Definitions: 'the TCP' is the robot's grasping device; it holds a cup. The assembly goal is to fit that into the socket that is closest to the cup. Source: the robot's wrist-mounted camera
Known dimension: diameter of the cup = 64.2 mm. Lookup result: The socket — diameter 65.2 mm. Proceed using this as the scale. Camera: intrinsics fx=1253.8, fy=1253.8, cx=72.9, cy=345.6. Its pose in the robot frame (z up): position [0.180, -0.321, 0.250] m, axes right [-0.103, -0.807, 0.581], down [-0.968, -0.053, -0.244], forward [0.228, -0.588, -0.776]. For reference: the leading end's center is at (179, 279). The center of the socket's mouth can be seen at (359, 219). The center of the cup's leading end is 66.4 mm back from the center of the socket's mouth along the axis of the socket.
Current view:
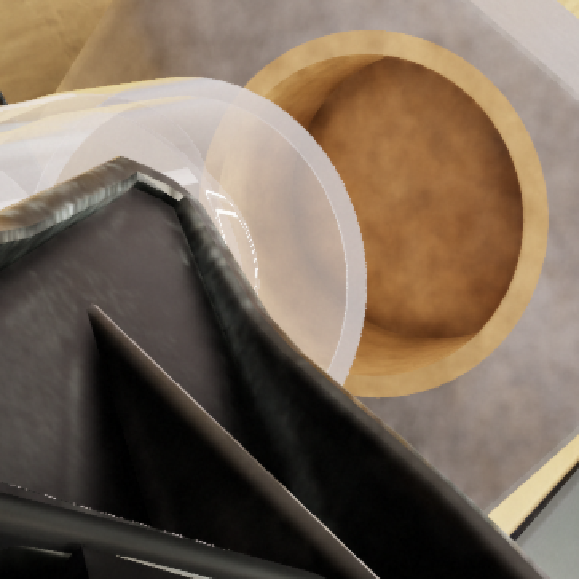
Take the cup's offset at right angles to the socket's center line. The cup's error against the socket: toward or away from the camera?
Away
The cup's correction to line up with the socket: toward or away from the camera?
Toward
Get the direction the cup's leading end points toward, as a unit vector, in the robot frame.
[0.25, -0.94, -0.25]
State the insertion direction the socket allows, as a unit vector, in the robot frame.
[0.33, -0.92, -0.22]
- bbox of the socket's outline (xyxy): [217, 54, 523, 375]
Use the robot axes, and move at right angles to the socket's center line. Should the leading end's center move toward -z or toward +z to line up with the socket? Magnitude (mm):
2.7 mm +z
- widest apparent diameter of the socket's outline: 323 px
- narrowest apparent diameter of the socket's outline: 303 px
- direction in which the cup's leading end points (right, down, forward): [0.58, -0.13, 0.80]
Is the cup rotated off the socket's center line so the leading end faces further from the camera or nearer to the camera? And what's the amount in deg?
1° further
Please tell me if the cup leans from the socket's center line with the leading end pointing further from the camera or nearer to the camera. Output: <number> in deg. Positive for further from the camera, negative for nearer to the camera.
1
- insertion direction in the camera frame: [0.58, -0.21, 0.79]
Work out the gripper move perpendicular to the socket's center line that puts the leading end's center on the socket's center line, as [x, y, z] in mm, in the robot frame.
[0.0, -0.7, 2.7]
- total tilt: 5°
